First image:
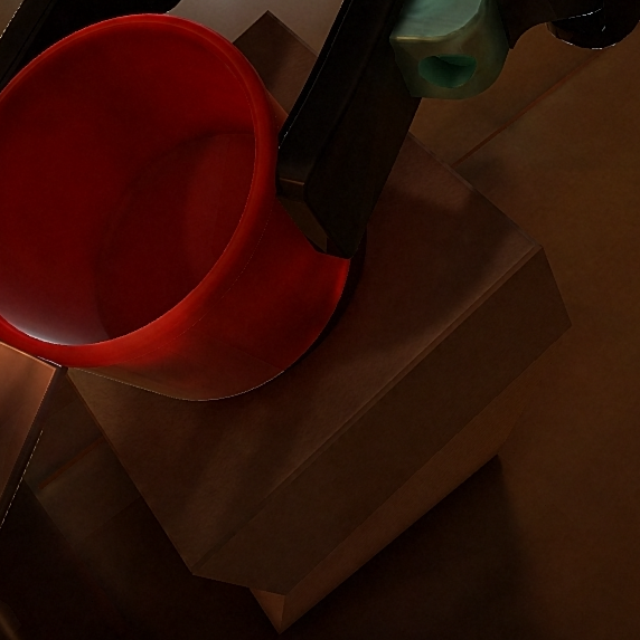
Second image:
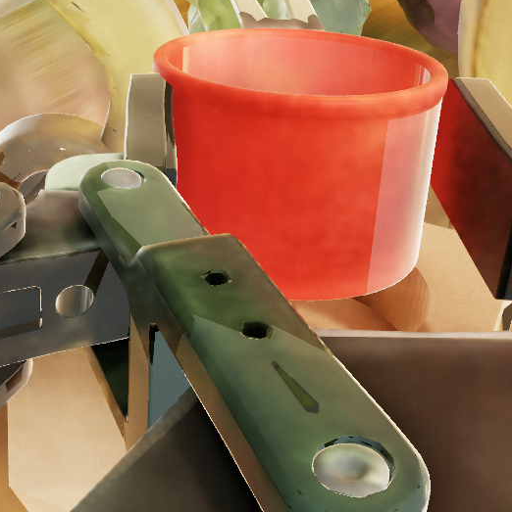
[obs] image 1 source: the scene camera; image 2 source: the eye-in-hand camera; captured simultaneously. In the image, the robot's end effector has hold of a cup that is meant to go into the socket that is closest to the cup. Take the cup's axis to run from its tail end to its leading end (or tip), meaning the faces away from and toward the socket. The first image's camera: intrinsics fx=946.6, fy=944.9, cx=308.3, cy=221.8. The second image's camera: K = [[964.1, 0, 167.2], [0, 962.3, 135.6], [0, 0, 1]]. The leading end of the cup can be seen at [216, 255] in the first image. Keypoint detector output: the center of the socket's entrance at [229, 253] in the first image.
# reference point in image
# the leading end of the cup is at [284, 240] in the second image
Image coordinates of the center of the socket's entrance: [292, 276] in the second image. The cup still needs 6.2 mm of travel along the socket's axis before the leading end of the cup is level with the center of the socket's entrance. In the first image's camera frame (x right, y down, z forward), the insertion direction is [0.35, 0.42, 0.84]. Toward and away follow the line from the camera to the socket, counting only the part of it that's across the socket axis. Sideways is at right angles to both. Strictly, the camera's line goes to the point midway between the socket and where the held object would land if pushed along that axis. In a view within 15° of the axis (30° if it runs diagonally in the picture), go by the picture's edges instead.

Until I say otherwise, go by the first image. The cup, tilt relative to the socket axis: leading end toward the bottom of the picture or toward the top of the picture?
up
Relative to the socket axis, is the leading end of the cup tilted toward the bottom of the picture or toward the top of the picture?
up
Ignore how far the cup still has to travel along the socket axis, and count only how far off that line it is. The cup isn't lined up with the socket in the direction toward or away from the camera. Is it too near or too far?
Too near
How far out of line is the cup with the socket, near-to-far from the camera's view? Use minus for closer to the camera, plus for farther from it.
-2.8 mm
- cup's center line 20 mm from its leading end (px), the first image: [156, 215]
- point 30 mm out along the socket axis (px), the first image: [144, 175]
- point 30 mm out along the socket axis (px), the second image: [310, 131]
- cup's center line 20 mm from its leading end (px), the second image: [291, 140]
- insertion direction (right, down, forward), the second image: [-0.05, 0.92, 0.40]
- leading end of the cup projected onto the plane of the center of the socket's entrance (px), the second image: [280, 269]
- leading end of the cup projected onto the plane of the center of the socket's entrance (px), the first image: [232, 269]
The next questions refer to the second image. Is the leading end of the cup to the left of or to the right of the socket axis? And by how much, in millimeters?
2.4 mm left
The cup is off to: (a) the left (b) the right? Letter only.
a
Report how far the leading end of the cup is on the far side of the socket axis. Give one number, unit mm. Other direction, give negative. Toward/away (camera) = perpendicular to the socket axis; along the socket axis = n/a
2.2
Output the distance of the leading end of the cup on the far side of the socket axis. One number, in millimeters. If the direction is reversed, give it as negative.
2.2
